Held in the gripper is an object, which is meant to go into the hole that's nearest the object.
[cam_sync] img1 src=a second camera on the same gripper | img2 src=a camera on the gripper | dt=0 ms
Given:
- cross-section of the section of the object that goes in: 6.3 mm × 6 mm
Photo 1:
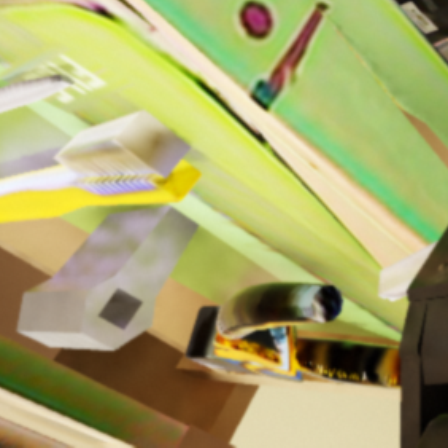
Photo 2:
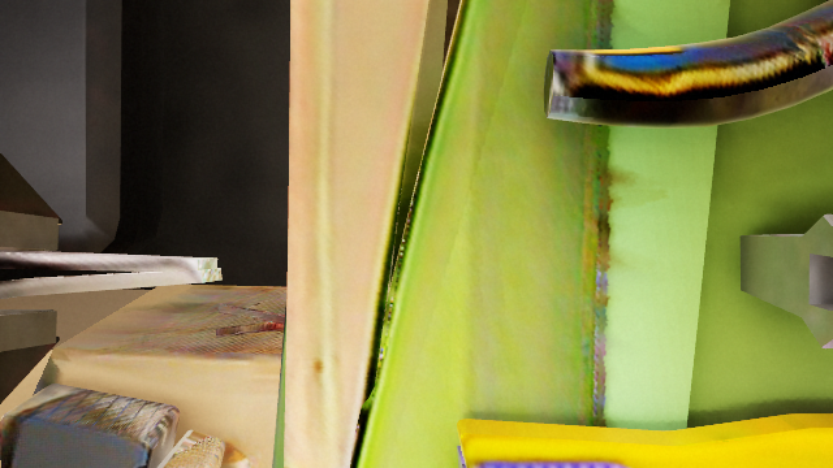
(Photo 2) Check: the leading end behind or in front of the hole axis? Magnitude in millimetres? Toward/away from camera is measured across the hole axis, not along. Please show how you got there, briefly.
Photo 2: leading end at [211, 270], hole at [822, 281]
Photo 1: leading end at [385, 286], hole at [121, 308]
Let g be the gap along the axis, d the offset away from photo 2's camera, and s the offset downward in photo 2
s ≈ -4.4 mm
In photo 2 it looks 90.6 mm out along the axis: 0.88 g + 0.47 d + 0.01 s = 90.6
In photo 1 it looks -4.1 mm across the axis (down is positive): -0.94 d - 0.34 s = -4.1
Solving: g = 99.8 mm, d = 6.0 mm
=> 6.0 mm behind
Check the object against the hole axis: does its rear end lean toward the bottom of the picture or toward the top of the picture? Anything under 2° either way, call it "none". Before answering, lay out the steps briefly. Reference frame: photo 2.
Leading end at [211, 270]
30 mm back along its center line: [63, 274]
If it were straight, that would be at [27, 274]
The difference has a component of 0.1 px toward the bottom of the picture
At about 5.88 px/mm, that's 0.1 / 5.88 = 0.0 mm
Its rear end leans asin(0.0 / 30) = 0° that way
=> none
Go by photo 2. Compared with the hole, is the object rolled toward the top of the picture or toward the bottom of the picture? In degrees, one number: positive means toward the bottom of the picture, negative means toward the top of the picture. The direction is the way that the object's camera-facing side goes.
-3
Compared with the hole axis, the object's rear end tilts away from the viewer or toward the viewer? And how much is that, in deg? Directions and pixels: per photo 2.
20° away
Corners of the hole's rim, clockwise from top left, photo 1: [117, 287], [143, 302], [124, 330], [97, 316]
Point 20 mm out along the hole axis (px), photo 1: [158, 308]
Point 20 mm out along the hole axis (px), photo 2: [701, 285]
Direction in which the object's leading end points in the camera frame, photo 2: [0.95, -0.04, -0.31]
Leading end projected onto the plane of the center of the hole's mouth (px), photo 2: [802, 255]
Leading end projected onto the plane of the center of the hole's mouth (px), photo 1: [146, 293]
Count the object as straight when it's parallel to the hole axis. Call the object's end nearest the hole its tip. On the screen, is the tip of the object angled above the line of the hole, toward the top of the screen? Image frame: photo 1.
No
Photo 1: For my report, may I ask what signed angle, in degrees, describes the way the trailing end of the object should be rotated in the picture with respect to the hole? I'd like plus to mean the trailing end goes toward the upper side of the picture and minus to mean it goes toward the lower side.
-19°
